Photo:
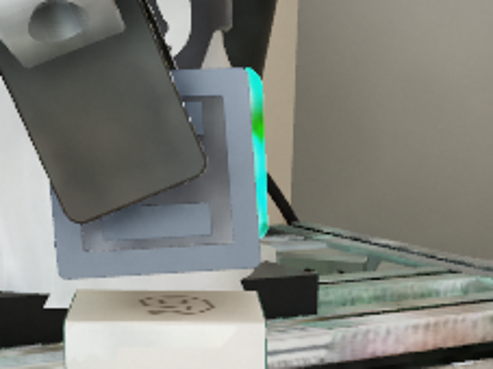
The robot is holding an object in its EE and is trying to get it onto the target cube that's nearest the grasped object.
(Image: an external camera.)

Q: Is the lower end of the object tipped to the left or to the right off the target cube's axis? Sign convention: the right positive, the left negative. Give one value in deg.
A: 5
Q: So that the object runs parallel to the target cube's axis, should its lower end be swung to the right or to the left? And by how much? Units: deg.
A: left, 5 deg
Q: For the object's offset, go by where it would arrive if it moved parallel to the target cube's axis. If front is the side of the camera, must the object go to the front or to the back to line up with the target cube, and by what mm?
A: To the front, 3 mm.
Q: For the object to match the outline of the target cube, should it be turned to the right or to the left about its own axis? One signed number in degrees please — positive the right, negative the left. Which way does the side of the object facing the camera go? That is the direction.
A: 1
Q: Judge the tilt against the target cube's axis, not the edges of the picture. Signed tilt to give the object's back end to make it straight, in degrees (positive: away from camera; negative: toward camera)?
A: -4°
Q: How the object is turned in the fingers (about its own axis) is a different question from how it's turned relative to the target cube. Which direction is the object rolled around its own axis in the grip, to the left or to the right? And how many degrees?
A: right, 2 deg
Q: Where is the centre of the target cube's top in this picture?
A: [167, 303]
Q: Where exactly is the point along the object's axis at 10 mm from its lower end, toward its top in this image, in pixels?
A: [159, 204]
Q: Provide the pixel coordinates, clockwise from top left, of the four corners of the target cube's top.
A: [75, 286], [258, 290], [268, 323], [61, 320]
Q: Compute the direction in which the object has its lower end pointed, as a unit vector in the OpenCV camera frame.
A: [0.04, 0.99, 0.17]
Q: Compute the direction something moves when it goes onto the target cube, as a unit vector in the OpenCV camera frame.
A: [-0.06, 0.97, 0.22]
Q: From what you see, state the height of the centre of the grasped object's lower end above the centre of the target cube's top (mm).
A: 6 mm
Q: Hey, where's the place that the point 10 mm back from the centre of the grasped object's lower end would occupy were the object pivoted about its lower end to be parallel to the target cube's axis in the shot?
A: [164, 204]
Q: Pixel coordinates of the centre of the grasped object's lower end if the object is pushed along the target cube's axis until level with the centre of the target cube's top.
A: [163, 300]
